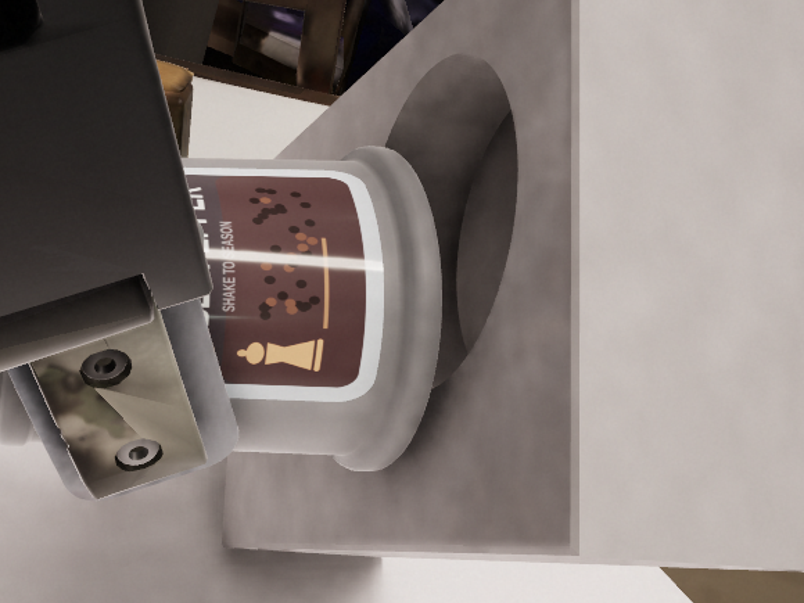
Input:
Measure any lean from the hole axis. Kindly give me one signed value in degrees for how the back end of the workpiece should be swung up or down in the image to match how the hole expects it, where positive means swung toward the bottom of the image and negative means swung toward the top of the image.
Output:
-5.7°
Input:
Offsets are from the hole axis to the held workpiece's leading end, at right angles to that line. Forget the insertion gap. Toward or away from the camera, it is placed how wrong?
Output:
Too far away from the camera
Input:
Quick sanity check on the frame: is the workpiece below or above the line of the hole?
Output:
Below
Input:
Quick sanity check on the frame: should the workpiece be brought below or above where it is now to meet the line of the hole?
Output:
Above
